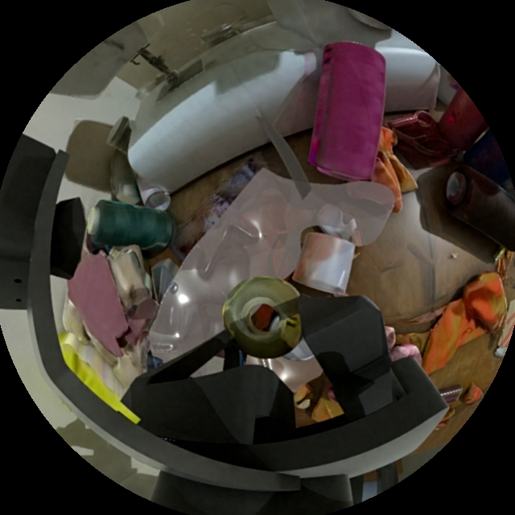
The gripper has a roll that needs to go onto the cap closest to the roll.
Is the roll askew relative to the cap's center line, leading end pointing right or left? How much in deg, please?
left, 7 degrees

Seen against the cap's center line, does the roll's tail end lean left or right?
right

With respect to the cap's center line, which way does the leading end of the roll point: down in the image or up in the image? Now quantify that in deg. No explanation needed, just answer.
down, 4 degrees

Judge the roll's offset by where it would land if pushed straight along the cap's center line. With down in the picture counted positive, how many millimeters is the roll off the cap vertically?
-17.4 mm

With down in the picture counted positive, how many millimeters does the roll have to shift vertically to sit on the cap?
17.4 mm

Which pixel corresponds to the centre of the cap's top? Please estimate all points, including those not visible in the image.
[296, 336]

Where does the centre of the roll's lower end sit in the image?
[265, 316]

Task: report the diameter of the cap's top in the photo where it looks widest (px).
57 px

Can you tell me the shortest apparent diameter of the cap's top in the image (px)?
51 px

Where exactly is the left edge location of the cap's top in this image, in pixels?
[268, 333]

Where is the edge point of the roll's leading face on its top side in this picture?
[266, 276]

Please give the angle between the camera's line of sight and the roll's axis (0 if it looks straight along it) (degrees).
18 degrees

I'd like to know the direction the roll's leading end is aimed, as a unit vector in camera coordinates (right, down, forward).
[0.27, 0.10, 0.96]

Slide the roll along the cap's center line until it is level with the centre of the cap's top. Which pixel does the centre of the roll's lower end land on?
[270, 312]
